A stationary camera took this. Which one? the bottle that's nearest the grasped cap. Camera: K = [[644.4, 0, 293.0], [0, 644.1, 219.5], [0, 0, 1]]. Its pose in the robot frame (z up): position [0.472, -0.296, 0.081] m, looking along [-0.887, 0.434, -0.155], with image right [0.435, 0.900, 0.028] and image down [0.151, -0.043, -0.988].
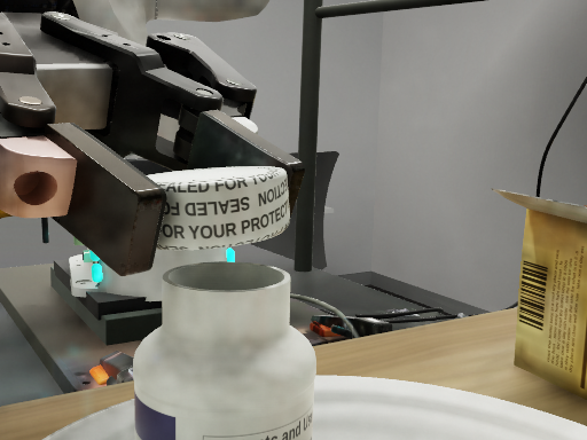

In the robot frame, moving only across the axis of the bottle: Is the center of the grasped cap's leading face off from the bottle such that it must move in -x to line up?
no

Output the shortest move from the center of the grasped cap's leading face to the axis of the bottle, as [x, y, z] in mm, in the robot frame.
[2.2, 3.4, 0.0]

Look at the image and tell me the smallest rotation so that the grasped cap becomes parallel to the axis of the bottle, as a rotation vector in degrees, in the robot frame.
[-5, 2, 0]

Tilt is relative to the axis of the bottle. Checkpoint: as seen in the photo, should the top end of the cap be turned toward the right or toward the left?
right

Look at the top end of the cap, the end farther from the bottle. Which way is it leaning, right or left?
Left

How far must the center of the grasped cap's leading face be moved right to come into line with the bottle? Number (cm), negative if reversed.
0.4

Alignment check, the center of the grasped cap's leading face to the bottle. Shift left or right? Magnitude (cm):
right, 0.4 cm

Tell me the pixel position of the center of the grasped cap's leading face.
(211, 234)

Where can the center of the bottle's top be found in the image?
(226, 274)

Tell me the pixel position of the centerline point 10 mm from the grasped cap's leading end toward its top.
(208, 195)

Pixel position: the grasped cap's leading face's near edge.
(210, 250)

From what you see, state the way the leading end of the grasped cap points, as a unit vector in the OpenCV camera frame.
[0.06, 0.98, 0.16]

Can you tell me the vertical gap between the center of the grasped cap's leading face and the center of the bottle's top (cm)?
1.0 cm

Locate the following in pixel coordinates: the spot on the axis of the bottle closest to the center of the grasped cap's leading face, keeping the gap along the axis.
(227, 235)

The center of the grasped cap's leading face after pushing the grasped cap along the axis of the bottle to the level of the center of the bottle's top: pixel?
(211, 274)

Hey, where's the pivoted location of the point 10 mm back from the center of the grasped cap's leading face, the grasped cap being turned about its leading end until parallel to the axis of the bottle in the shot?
(212, 195)
